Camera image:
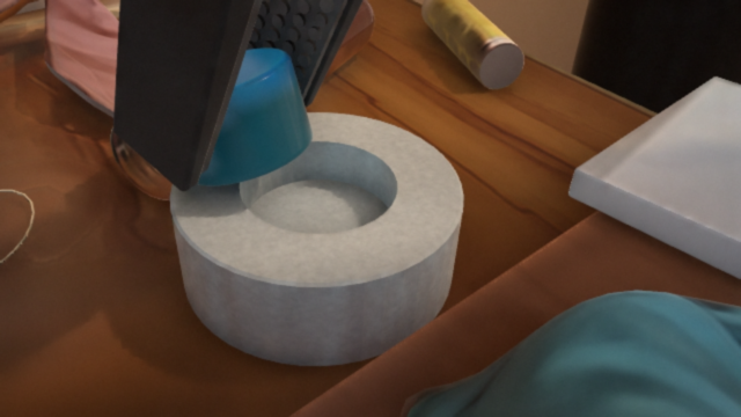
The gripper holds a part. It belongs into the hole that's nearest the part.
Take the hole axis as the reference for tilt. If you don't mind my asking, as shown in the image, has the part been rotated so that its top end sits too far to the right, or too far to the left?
Its top end sits 14° too far to the left.
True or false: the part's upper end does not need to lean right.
false
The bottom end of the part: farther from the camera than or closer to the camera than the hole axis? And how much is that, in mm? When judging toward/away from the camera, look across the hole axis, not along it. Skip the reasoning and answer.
Farther, 5.7 mm
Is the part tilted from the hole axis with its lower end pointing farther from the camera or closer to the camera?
Closer
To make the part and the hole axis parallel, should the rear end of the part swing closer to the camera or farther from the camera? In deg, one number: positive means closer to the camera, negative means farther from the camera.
10
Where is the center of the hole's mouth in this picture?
[319, 183]
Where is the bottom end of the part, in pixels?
[248, 153]
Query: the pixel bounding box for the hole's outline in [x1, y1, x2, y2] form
[239, 141, 397, 234]
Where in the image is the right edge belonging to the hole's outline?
[396, 180]
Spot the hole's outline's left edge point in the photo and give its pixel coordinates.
[239, 186]
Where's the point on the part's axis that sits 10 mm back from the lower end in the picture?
[234, 114]
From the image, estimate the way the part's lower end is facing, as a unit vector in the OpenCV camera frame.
[0.23, 0.85, 0.48]
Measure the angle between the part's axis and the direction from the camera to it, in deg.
69°
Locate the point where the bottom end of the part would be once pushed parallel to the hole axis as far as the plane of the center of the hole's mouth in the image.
[250, 172]
